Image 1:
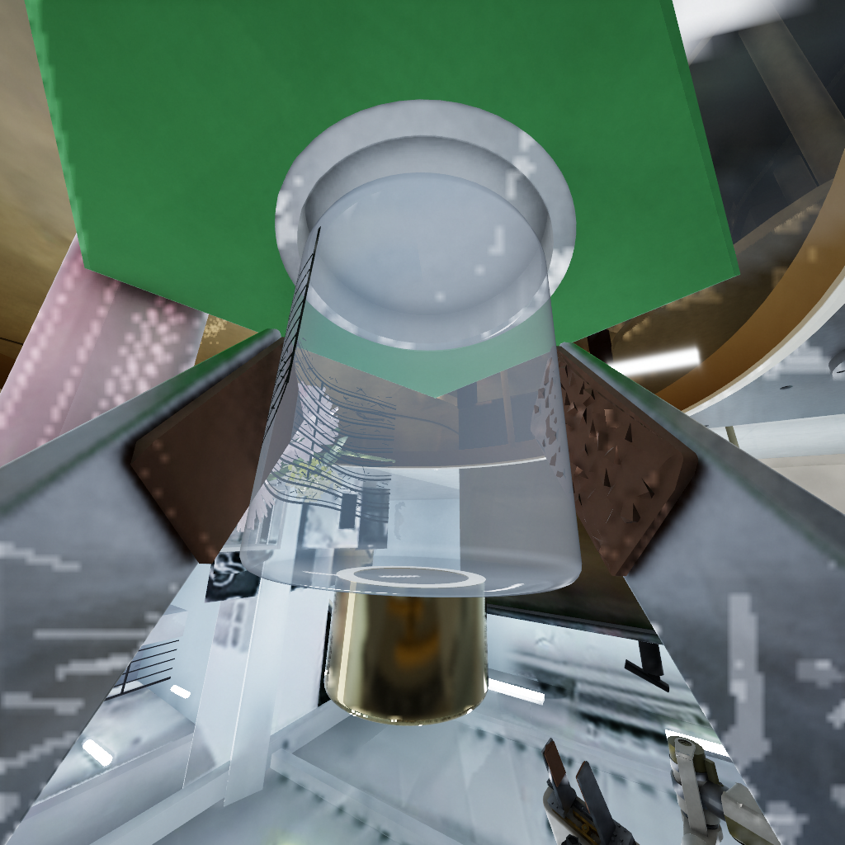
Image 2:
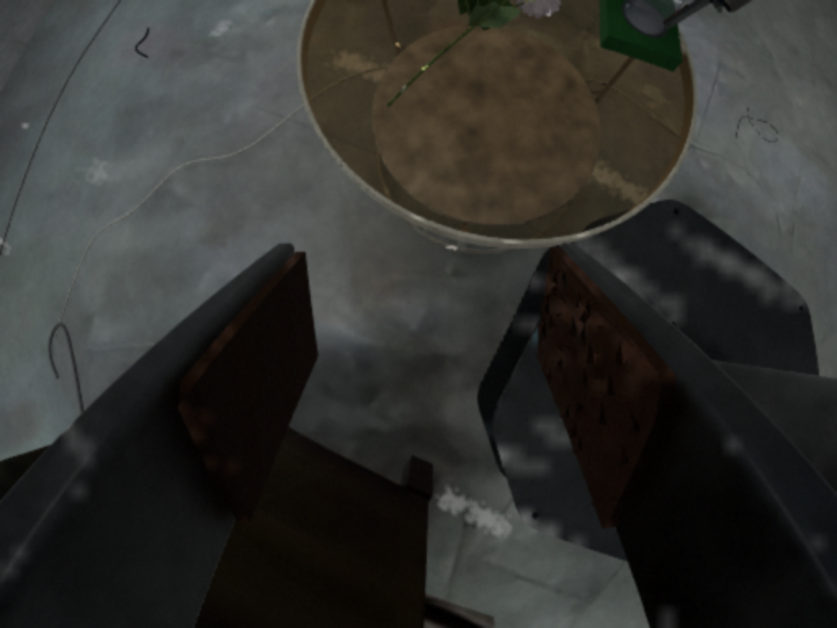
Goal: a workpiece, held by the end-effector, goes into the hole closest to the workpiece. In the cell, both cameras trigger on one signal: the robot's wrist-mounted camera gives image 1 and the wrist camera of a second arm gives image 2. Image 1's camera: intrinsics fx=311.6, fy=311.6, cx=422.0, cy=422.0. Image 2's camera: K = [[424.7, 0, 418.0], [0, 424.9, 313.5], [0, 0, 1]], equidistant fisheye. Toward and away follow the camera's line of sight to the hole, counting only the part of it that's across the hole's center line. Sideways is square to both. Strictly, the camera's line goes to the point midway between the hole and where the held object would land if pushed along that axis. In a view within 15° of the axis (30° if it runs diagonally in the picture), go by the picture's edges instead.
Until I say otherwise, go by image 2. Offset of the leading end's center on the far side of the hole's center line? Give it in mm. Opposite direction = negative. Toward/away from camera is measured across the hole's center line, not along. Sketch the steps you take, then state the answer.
Image 2: leading end at [643, 17], hole at [645, 17]
Image 1: leading end at [424, 289], hole at [424, 277]
Let g be the gap along the axis, d the offset away from image 2's camera, and s the offset to the right in image 2
s ≈ -1.5 mm
In image 2 it looks -1.5 mm out along the axis: 0.76 g + 0.65 d = -1.5
In image 1 it looks 3.3 mm out along the axis: 0.73 g - 0.63 d - 0.28 s = 3.3
Solving: g = 1.0 mm, d = -3.4 mm
So: -3.4
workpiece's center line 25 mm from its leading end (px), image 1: [420, 364]
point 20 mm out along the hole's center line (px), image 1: [422, 338]
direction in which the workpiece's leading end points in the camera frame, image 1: [0.04, -0.94, 0.33]
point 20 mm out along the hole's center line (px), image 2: [650, 10]
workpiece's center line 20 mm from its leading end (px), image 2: [649, 10]
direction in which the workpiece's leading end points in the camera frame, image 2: [0.03, 0.03, 1.00]
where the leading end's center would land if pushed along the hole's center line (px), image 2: [643, 18]
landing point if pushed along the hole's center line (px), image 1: [424, 286]
